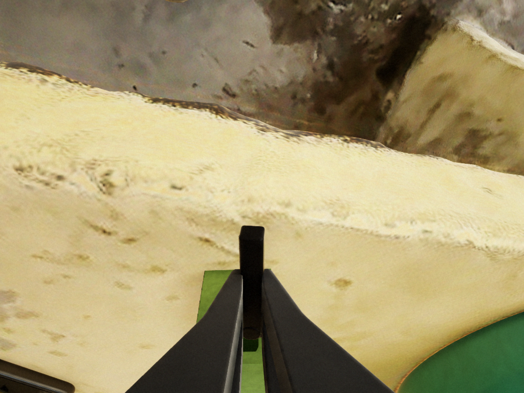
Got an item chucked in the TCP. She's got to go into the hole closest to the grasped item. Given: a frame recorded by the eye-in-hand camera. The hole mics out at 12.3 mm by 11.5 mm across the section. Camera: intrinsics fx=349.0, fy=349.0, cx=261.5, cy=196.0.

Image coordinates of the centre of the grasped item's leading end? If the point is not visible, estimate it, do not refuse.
(253, 332)

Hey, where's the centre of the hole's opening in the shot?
(243, 337)

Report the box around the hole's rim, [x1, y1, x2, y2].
[226, 323, 258, 352]

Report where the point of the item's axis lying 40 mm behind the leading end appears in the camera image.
(252, 248)

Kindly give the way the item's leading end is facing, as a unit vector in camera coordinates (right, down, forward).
[-0.01, 0.83, 0.56]

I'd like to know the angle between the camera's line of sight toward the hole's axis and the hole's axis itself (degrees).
28.3°

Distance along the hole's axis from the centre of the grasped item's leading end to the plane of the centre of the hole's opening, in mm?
16 mm

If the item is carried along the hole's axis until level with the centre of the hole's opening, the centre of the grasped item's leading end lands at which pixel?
(255, 352)

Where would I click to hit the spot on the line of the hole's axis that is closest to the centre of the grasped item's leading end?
(239, 316)

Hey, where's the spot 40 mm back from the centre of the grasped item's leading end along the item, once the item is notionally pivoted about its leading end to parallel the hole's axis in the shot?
(243, 259)

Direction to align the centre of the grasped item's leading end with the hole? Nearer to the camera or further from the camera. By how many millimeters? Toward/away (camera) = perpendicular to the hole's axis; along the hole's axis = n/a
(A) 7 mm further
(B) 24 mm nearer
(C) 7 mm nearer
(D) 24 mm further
A

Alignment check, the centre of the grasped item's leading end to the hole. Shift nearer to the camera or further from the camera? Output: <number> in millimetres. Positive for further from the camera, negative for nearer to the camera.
7

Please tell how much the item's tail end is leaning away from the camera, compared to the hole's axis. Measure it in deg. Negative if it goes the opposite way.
5.5

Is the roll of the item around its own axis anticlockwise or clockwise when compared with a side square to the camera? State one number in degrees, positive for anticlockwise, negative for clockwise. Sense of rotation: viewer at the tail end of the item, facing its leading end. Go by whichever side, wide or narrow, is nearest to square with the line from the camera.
-6.7

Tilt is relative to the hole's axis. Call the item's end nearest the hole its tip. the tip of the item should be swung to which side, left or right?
right

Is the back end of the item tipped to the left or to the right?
right

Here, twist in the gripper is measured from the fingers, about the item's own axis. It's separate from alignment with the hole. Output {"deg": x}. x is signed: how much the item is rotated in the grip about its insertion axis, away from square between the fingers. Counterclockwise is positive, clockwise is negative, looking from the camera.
{"deg": -7.3}

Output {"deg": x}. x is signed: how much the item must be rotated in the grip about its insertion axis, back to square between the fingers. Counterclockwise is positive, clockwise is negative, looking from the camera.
{"deg": 7.3}

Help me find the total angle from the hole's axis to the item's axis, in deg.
7.1°
